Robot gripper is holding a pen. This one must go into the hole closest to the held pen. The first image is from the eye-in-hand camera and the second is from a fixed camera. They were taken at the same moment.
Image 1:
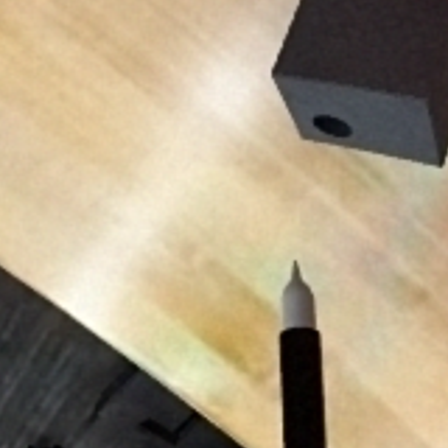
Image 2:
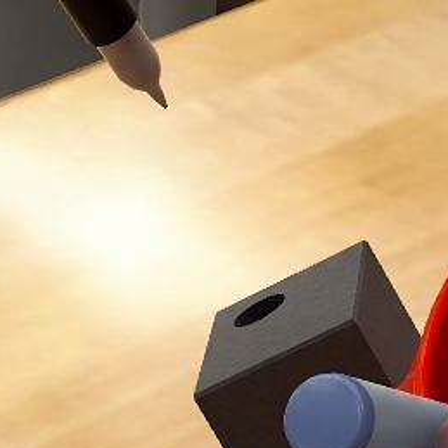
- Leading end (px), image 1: (295, 261)
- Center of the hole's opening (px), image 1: (332, 126)
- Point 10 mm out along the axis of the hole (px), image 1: (317, 168)
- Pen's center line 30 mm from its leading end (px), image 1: (303, 414)
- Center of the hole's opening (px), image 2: (259, 310)
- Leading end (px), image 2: (166, 107)
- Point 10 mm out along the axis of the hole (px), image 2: (223, 249)
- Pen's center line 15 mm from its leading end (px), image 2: (111, 25)
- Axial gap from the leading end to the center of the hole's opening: 32 mm
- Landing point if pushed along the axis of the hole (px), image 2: (282, 307)
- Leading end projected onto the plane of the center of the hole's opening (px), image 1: (346, 119)

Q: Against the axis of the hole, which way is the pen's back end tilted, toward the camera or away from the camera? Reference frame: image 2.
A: Toward

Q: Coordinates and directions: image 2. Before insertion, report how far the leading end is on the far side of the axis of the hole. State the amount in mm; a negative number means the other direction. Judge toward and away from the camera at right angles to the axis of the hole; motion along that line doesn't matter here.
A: -5

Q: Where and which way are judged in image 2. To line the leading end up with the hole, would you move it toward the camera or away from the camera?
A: Away
